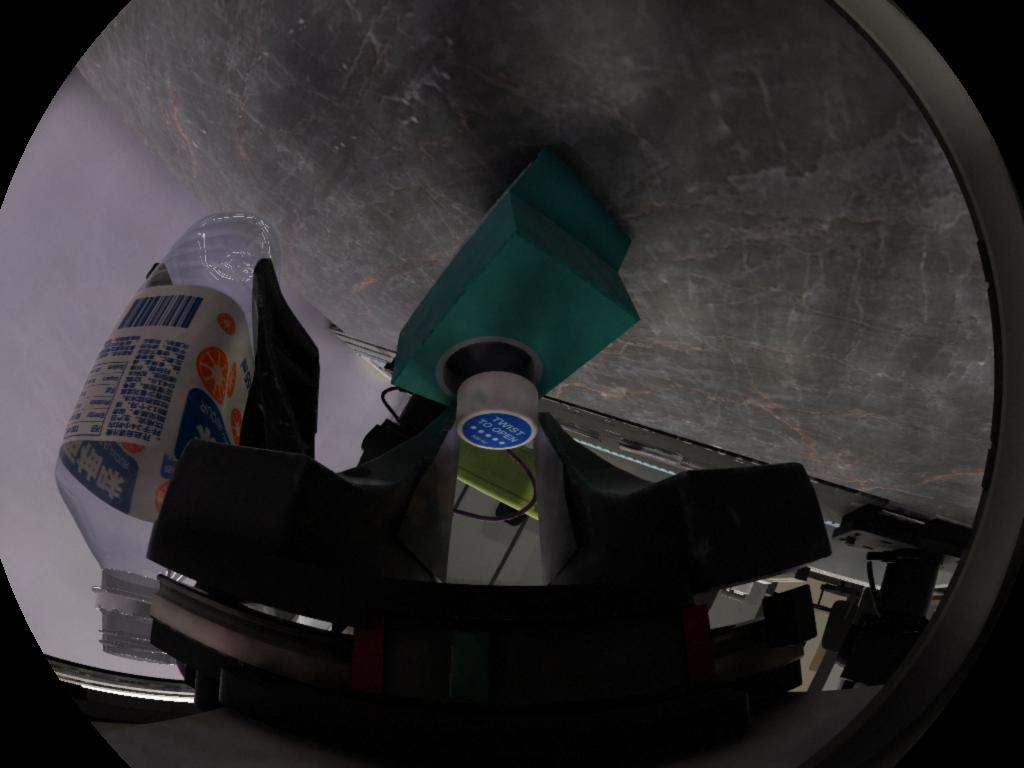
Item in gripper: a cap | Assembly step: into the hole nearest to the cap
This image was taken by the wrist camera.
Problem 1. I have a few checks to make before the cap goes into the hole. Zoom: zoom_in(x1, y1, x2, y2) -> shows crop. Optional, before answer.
zoom_in(410, 290, 580, 460)
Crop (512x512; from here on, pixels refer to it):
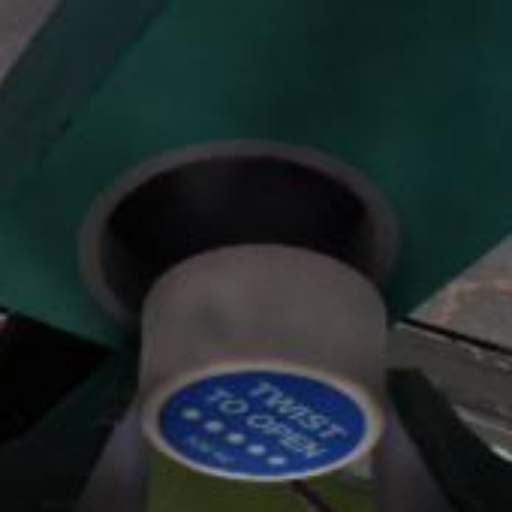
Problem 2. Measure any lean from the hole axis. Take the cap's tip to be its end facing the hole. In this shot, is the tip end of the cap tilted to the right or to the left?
It's tilted to the right.
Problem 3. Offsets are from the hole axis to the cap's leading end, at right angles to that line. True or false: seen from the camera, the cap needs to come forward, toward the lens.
True
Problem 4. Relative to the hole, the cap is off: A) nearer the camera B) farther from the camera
B
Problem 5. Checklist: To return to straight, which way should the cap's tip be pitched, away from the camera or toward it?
The tip should be pitched 2° away from the camera.
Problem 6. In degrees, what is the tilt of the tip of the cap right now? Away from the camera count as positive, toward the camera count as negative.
-2°
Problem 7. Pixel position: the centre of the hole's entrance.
x=238, y=256
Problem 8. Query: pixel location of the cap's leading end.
x=264, y=320
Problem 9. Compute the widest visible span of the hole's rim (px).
281 px
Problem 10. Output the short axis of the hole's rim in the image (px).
183 px
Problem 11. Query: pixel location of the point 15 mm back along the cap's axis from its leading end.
x=261, y=423
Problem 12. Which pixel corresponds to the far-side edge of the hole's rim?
x=244, y=339
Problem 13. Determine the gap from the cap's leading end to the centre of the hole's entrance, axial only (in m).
0.001 m
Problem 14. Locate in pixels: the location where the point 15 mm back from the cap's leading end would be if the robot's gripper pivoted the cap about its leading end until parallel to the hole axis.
x=271, y=420
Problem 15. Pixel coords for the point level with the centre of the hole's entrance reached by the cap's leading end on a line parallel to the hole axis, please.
x=264, y=311
